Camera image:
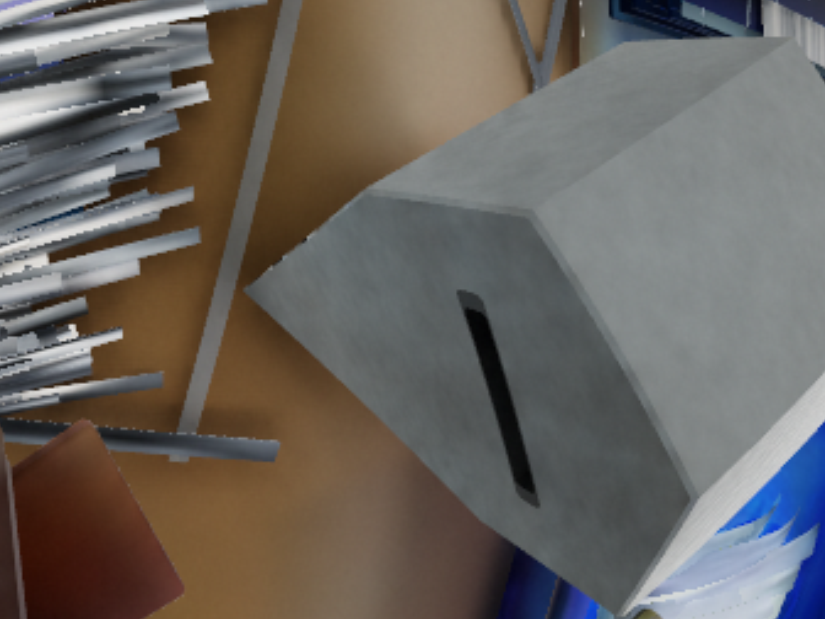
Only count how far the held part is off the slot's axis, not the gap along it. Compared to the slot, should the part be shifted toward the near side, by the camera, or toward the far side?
Toward the far side, 9 mm.
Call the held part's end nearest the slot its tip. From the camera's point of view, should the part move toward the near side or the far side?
Toward the far side.
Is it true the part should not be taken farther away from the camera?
No
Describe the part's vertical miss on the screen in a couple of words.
Too far up
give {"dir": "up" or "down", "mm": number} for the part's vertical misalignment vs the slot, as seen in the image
{"dir": "up", "mm": 11}
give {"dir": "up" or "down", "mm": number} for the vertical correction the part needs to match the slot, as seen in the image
{"dir": "down", "mm": 11}
